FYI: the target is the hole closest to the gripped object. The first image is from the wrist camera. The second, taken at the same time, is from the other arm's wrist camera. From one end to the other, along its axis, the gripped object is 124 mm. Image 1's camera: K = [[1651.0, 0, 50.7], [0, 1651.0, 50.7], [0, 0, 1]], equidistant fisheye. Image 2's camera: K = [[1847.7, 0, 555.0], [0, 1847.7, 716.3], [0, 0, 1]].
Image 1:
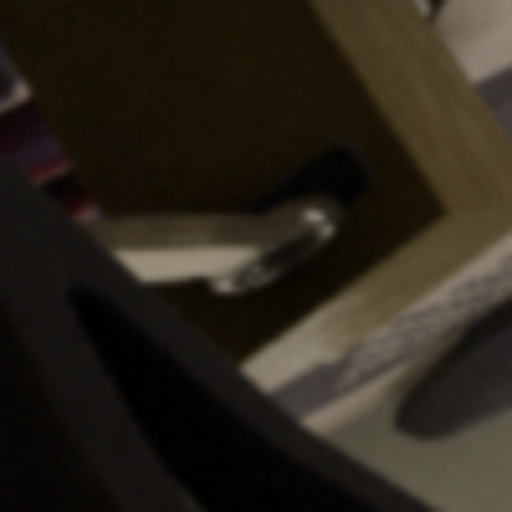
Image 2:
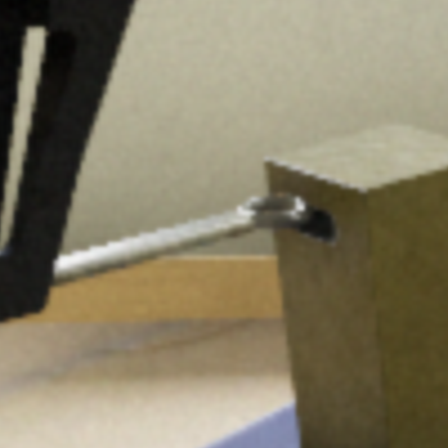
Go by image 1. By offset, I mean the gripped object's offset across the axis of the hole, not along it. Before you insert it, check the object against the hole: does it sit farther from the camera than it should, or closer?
Closer
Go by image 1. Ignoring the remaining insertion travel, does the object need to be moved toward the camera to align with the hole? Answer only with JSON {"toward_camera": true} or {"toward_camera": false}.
{"toward_camera": false}
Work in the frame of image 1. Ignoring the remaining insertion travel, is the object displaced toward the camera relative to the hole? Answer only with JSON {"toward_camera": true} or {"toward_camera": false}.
{"toward_camera": true}
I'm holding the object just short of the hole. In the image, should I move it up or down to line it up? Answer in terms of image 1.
up
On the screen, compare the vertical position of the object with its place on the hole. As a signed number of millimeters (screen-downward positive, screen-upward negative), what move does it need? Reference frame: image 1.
-4.2 mm
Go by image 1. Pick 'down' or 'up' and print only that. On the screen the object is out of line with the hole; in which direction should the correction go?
up
